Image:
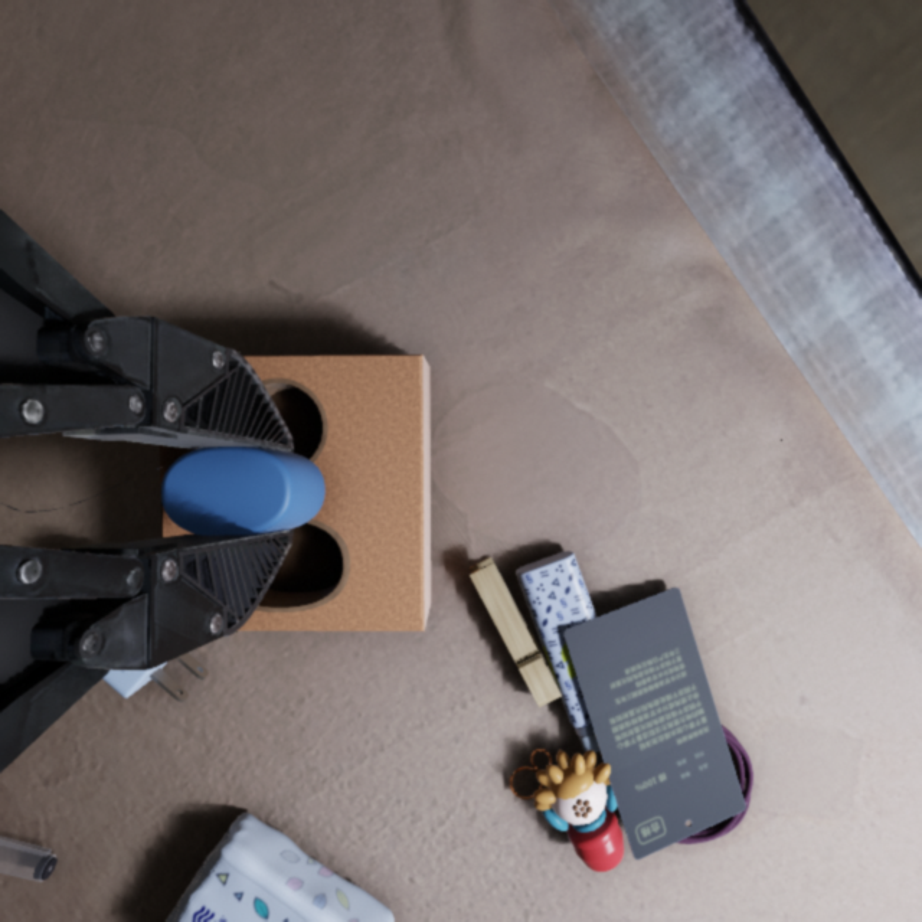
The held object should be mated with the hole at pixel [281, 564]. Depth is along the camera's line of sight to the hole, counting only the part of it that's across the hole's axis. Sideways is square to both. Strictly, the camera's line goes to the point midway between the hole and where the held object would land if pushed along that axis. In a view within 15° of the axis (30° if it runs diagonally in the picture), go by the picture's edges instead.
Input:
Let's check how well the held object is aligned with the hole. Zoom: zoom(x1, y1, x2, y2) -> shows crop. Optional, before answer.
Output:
zoom(30, 360, 440, 770)
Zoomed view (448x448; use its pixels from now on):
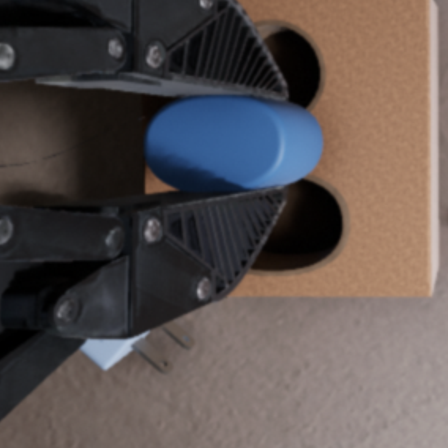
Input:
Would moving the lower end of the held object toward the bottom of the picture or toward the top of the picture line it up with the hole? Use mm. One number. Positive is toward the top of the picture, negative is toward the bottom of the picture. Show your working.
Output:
Leading end at (258, 143), hole at (274, 223)
Gap along the axis ≈ 4.8 mm
Pushed straight in, it lands at (263, 141)
Its miss has a component of 78.7 px toward the top of the picture
Scale that way ≈ 3.06 px/mm
Offset = 78.7 / 3.06 = 25.7 mm
Final answer: -25.7
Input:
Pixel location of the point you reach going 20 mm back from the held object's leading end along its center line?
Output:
(233, 143)
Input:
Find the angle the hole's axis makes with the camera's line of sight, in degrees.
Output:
21
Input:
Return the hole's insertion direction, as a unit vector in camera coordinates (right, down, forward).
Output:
[0.02, -0.04, 1.00]
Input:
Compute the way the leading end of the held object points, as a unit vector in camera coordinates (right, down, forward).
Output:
[0.04, 0.05, 1.00]
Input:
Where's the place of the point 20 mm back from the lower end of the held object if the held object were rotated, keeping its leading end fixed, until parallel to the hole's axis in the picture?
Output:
(234, 149)
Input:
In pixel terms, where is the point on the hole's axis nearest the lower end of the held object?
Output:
(269, 226)
